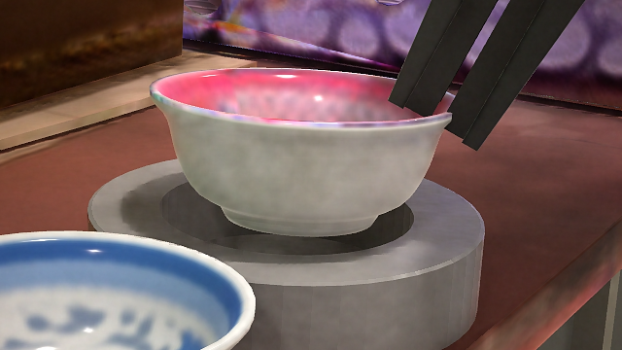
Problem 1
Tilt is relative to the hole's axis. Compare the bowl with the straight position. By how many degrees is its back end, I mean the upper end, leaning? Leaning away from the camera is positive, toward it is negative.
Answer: +5°

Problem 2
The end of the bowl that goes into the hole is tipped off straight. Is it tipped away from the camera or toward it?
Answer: toward

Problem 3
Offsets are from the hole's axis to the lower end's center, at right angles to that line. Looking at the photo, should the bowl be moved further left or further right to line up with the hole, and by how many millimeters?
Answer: Further left, 3.6 mm

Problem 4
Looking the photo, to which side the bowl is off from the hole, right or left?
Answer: Right

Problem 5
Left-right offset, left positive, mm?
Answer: -3.6 mm

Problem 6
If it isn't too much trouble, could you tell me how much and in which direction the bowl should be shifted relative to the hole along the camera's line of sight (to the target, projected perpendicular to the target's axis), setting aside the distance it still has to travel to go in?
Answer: 14.3 mm away from the camera
